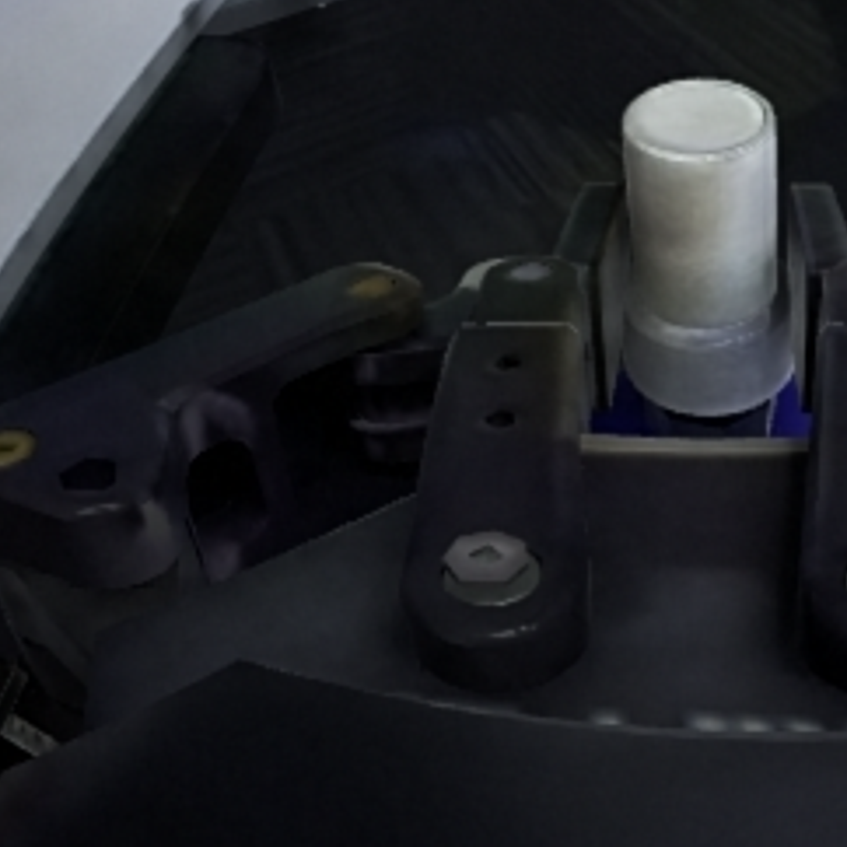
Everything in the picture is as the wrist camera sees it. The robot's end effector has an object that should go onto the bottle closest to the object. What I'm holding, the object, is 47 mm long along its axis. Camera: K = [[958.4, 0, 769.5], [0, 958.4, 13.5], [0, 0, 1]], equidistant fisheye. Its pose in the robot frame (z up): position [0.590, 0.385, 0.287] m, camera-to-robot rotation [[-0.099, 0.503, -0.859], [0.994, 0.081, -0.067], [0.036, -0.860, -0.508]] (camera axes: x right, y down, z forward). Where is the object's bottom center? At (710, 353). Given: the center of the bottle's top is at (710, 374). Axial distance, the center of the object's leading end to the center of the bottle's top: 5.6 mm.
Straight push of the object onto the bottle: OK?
Not yet. Swing the object's rear end 5° toward the viewer, pivoting on its bottom. Then slide it straight on.

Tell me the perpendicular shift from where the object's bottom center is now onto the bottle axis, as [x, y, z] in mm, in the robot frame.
[0.3, 0.1, 0.0]

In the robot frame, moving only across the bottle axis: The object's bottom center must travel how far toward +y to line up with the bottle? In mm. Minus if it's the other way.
0.1

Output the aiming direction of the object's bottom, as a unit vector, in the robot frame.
[0.09, 0.04, -1.00]

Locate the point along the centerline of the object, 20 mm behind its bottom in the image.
(705, 263)

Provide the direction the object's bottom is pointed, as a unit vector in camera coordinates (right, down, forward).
[0.00, 0.90, 0.43]

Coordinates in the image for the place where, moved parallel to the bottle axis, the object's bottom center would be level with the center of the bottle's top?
(710, 373)

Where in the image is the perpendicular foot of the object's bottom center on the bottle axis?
(710, 354)
